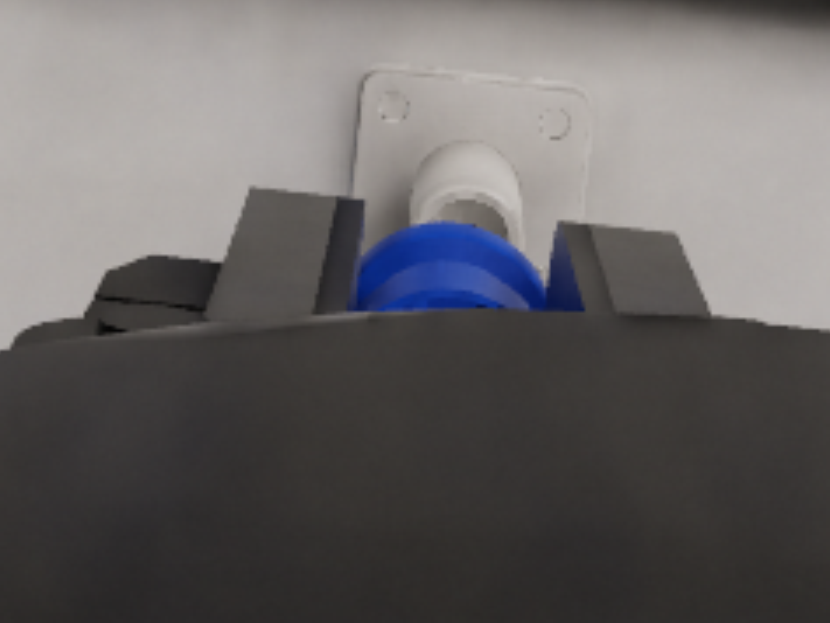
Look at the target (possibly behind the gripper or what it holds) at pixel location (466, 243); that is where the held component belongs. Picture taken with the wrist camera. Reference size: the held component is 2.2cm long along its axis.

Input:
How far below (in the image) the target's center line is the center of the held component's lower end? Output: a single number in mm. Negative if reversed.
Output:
-3
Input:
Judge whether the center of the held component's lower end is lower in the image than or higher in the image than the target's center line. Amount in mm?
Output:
3 mm higher
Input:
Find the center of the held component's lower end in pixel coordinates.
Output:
(443, 330)
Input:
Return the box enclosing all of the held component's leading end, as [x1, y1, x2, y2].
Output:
[331, 220, 556, 441]
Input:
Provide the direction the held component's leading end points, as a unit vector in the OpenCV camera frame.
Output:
[0.03, -0.06, 1.00]
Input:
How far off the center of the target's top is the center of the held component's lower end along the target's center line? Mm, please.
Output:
Unclear when looking along the axis: about 17 to 39 mm. A side view would help.
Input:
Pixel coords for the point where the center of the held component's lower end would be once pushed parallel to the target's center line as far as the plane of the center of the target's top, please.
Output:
(445, 204)
